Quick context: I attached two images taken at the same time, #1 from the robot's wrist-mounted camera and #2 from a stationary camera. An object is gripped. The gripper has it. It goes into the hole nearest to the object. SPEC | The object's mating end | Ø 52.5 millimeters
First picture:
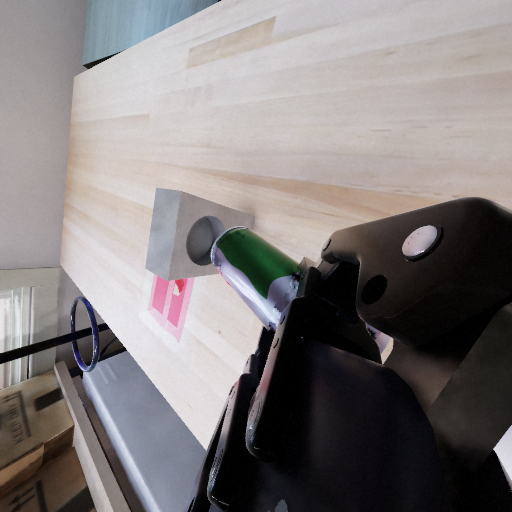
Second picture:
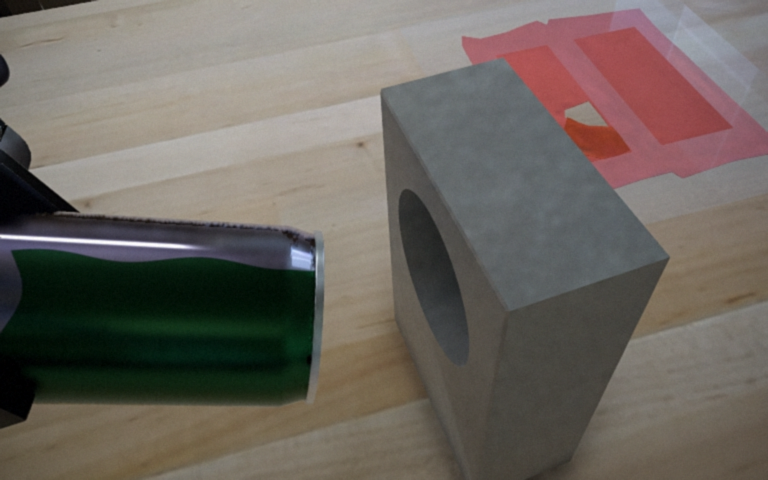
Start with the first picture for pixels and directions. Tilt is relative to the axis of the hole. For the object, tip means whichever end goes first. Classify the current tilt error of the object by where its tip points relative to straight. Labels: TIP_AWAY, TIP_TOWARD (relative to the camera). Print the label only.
TIP_AWAY
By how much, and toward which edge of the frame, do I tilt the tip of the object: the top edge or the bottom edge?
17° toward the bottom edge
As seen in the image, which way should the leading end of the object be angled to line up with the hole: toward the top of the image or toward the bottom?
bottom
